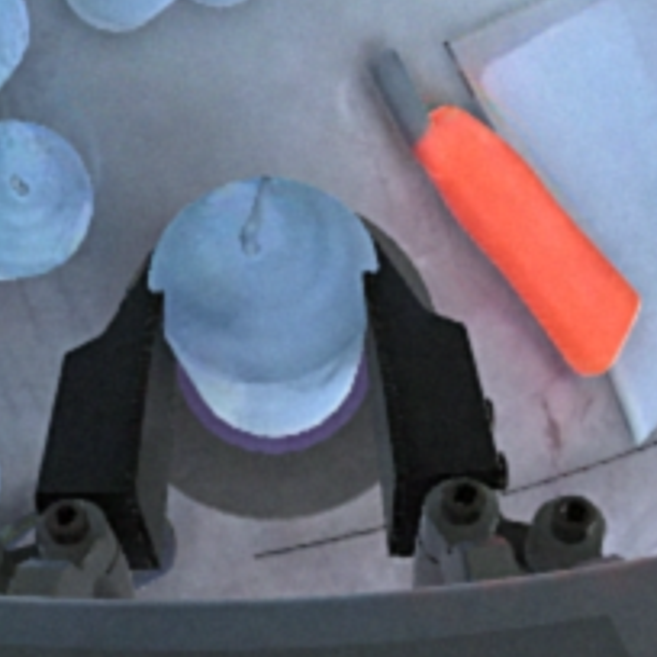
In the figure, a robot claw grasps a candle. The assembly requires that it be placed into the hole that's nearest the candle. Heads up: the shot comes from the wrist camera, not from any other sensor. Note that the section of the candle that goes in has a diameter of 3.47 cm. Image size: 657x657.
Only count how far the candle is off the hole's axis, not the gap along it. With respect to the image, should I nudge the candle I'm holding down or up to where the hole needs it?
up
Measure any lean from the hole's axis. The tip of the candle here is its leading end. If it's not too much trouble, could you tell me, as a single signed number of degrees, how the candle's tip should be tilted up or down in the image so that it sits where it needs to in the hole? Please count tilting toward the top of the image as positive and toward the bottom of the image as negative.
+14°
